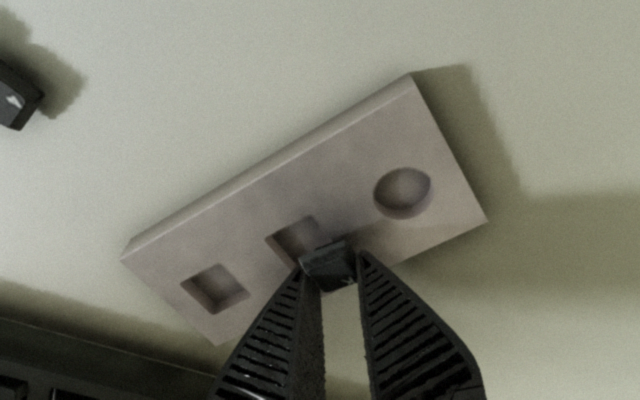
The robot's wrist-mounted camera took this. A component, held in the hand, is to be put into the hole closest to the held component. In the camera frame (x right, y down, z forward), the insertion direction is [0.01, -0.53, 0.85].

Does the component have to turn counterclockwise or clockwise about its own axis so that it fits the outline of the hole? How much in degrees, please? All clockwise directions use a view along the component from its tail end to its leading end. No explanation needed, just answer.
4° counterclockwise

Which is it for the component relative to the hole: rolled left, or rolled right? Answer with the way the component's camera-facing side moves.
right

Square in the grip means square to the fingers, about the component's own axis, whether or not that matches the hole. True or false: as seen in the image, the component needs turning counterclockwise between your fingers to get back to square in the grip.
False

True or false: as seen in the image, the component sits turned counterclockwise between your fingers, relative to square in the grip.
True

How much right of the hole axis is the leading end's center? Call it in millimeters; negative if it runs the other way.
10.8

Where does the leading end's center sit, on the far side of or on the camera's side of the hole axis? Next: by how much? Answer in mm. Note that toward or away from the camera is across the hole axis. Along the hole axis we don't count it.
0.4 mm to the far side

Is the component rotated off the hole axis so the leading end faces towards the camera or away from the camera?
towards

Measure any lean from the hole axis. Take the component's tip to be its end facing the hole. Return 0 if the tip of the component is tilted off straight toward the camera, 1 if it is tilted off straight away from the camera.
0
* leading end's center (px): (333, 253)
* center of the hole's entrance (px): (302, 245)
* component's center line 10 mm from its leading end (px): (333, 276)
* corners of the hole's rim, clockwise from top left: (262, 238), (310, 213), (341, 252), (295, 275)
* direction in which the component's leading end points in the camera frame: [0.01, -0.64, 0.77]
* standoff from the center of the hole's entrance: 3.1 mm
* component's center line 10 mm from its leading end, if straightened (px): (334, 272)
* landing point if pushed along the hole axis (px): (333, 247)
